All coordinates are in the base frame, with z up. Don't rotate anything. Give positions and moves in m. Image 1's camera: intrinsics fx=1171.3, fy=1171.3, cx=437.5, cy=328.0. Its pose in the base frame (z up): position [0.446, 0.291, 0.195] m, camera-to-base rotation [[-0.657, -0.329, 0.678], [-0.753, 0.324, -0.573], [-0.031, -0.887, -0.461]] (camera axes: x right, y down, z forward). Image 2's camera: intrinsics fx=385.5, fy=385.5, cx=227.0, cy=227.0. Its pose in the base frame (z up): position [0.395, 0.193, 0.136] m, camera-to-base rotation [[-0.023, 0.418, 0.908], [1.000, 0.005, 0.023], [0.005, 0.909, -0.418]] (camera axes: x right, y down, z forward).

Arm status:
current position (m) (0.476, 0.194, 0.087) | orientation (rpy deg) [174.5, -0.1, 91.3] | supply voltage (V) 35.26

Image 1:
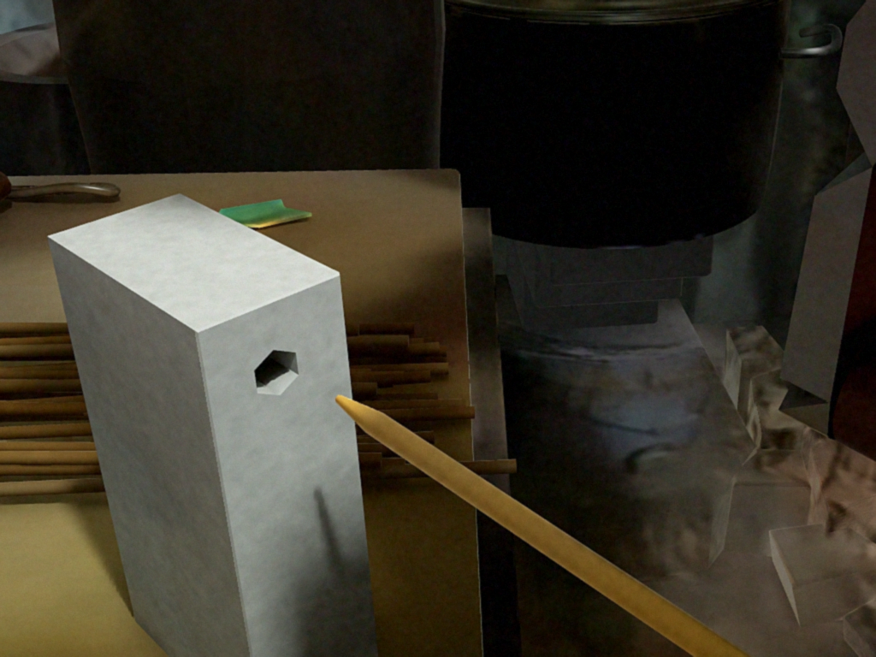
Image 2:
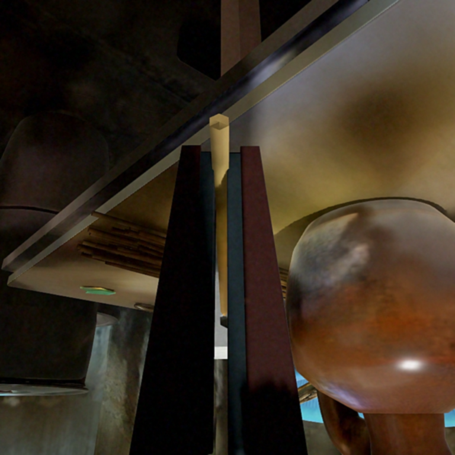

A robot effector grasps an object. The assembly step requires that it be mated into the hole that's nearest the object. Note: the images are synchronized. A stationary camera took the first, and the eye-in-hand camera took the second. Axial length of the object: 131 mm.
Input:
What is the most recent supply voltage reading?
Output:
35.26 V

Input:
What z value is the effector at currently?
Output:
0.087
